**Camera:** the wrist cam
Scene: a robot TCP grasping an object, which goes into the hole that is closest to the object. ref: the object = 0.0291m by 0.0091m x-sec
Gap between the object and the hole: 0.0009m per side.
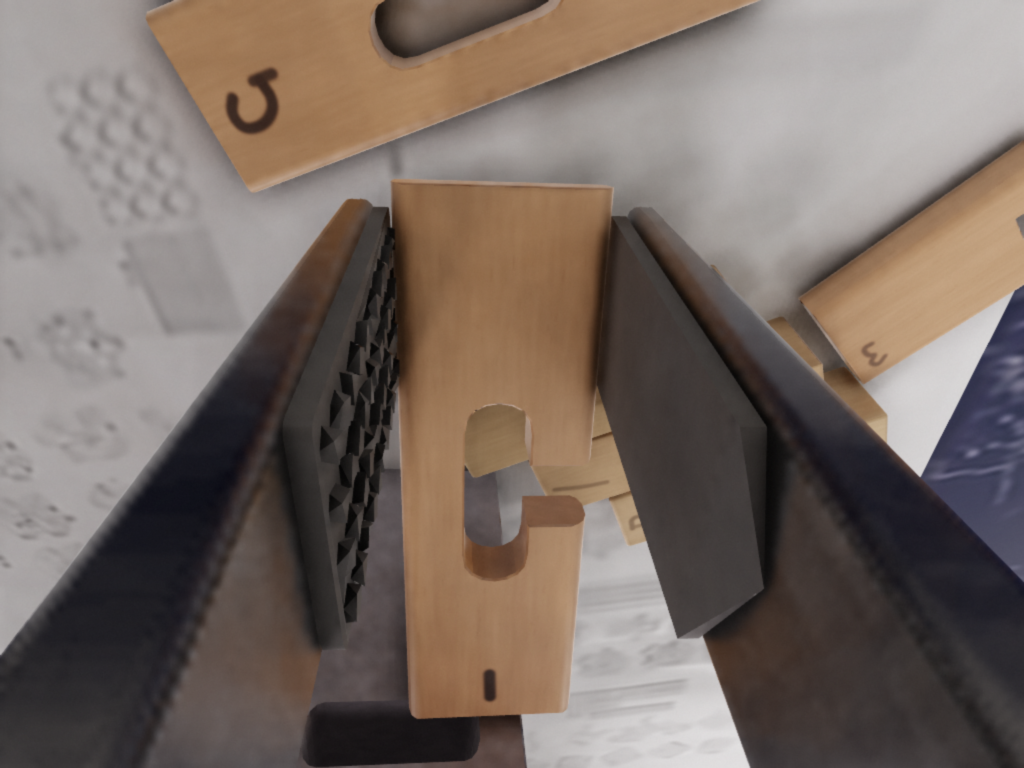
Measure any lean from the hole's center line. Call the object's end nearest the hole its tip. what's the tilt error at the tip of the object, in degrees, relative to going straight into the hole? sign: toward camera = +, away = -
+15°
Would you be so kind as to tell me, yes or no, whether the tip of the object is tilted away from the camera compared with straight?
No
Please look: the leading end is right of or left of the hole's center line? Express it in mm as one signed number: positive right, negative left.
16
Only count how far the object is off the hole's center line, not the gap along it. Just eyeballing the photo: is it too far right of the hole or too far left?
It's too far right.
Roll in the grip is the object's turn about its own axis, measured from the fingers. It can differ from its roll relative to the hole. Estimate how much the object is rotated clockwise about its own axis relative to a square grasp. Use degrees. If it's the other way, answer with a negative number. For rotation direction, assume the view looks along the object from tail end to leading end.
-1
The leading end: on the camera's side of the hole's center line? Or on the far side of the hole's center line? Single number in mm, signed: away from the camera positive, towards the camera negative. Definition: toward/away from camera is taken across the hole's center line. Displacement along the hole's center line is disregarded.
7
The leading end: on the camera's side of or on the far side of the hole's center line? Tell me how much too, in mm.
7 mm to the far side
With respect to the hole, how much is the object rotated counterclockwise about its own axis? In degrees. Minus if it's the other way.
-2
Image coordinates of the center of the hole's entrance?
[393, 731]
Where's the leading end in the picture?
[489, 696]
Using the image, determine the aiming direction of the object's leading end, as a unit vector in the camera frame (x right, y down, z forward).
[-0.03, 0.93, 0.36]
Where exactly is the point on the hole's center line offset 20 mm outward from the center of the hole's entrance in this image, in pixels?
[396, 671]
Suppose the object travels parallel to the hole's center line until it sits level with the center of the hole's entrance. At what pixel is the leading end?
[487, 705]
